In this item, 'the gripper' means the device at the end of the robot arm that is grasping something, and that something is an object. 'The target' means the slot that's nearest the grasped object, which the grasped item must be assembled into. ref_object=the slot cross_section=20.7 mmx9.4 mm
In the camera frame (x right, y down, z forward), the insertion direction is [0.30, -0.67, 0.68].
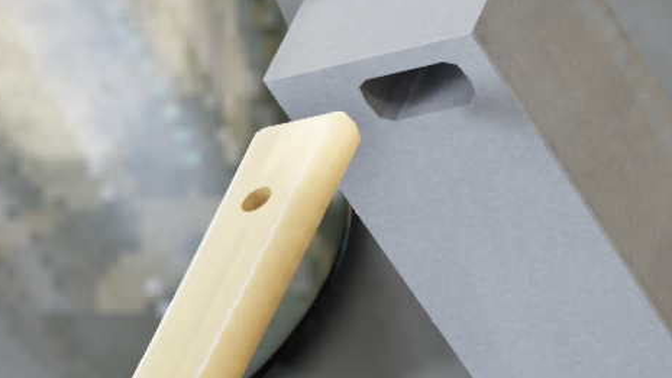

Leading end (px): x=311, y=130
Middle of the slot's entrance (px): x=418, y=91
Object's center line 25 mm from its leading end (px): x=256, y=236
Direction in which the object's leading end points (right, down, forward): [0.31, -0.67, 0.68]
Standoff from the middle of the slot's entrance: 14.0 mm
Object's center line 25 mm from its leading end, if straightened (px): x=258, y=237
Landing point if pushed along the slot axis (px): x=339, y=72
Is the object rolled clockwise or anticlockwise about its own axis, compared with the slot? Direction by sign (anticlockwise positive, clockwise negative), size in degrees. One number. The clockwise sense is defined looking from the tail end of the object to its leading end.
0
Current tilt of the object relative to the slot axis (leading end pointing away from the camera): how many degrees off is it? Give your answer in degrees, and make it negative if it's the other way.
0
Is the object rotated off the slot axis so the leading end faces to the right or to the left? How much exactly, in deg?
1 degree right
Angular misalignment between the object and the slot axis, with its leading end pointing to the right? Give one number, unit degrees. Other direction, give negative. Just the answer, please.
+1
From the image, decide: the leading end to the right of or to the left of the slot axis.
Left
